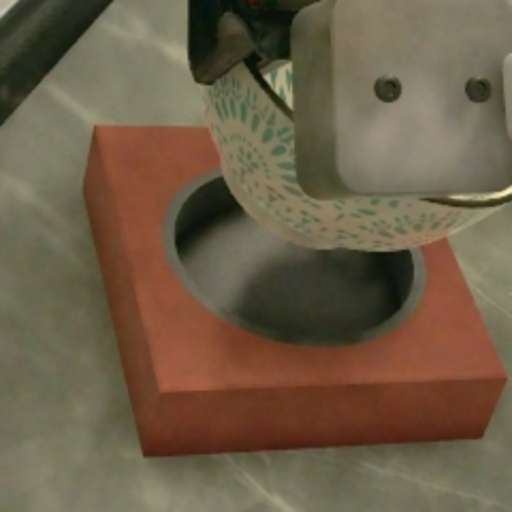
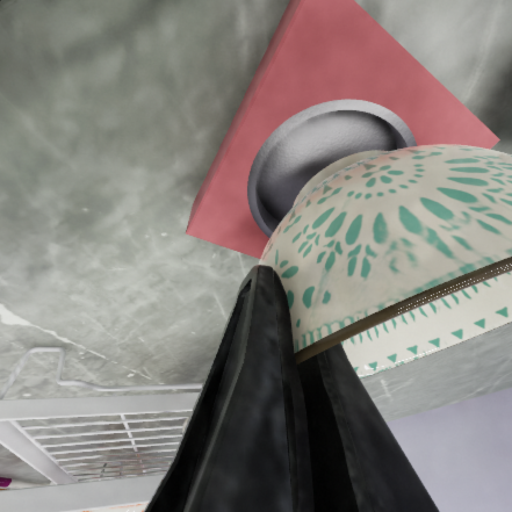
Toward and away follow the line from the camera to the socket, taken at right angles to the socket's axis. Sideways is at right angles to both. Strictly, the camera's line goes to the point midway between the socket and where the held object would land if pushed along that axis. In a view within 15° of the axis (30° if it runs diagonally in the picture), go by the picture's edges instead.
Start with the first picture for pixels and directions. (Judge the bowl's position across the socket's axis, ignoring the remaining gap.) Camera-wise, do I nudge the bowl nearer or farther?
nearer

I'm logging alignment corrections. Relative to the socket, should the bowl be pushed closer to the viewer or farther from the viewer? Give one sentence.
It should be pushed closer to the viewer.

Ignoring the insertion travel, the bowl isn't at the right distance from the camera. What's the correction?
Bring it closer to the camera.

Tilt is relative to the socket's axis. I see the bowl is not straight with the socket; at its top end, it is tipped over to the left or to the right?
It is tipped to the right.

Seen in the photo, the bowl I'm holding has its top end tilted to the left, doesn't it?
No

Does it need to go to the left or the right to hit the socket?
right
